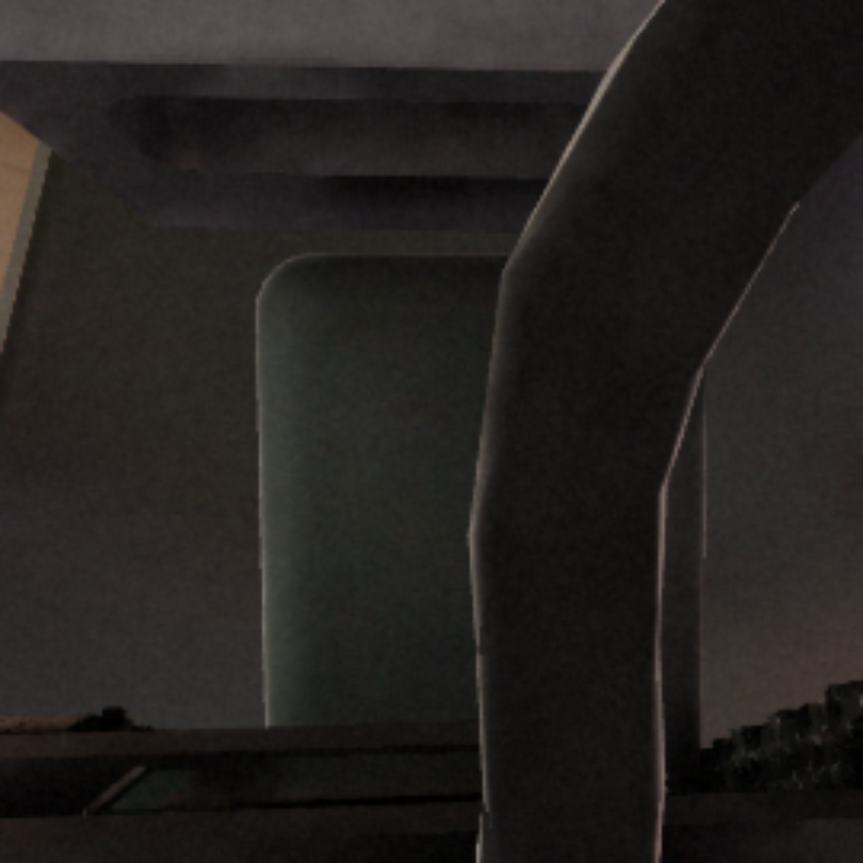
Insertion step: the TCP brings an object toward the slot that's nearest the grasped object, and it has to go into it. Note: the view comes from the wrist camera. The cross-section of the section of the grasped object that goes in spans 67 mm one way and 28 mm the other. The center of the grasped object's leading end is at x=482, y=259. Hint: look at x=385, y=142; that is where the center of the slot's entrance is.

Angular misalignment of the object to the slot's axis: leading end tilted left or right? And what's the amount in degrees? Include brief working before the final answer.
Leading end at x=482, y=259
10 mm back along its center line: x=483, y=325
If it were straight, that would be at x=482, y=325
The difference has a component of 0.5 px right
At about 6.47 px/mm, that's 0.5 / 6.47 = 0.1 mm
Its back end leans asin(0.1 / 10) = 1° that way, so its leading end points left
So: left, 1°
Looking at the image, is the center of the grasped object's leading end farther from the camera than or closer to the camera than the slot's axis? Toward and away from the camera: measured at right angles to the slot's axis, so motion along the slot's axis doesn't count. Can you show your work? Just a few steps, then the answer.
Leading end at x=482, y=259, slot at x=385, y=142
Gap along the axis ≈ 12.5 mm
Pushed straight in, it lands at x=483, y=176
Its miss has a component of 31.9 px farther from the camera
Scale that way ≈ 2.12 px/mm
Offset = 31.9 / 2.12 = 15.0 mm
So: farther
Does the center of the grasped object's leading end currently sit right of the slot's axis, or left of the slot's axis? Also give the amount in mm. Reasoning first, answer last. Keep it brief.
Leading end at x=482, y=259, slot at x=385, y=142
Gap along the axis ≈ 12.5 mm
Pushed straight in, it lands at x=483, y=176
Its miss has a component of 97.2 px right
Scale that way ≈ 6.93 px/mm
Offset = 97.2 / 6.93 = 14.0 mm
So: right, 14.0 mm
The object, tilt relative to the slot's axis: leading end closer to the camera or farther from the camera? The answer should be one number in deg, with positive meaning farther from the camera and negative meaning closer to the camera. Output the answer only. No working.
-1
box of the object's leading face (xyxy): [277, 246, 687, 271]
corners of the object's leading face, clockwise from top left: x=277, y=246, x=687, y=248, x=659, y=271, x=302, y=270
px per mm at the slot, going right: 7.4
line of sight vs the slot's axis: 72°
